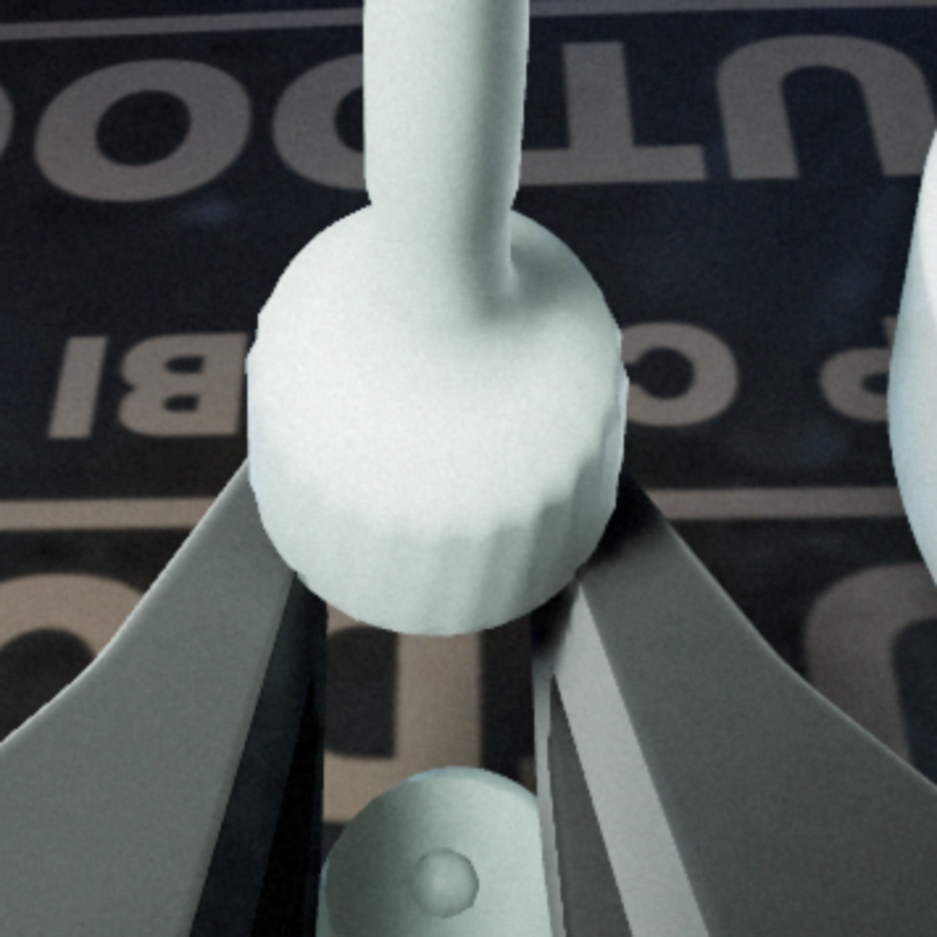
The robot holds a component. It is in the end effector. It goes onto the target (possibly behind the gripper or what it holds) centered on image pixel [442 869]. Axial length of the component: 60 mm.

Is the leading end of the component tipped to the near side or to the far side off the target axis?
far side
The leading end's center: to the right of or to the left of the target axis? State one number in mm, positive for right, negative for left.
1.1
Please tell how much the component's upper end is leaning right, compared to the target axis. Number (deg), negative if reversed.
2.2
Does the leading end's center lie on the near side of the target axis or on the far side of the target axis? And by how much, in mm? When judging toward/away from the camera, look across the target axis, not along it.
far side, 7.4 mm
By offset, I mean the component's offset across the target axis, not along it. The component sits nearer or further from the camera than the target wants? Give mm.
Further, 7.4 mm.
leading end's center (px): x=433, y=461
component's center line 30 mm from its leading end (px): x=443, y=112
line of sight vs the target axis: 28.4°
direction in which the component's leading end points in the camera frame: [0.03, 0.53, 0.85]
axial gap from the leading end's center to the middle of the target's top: 26.3 mm
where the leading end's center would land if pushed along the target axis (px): x=453, y=752
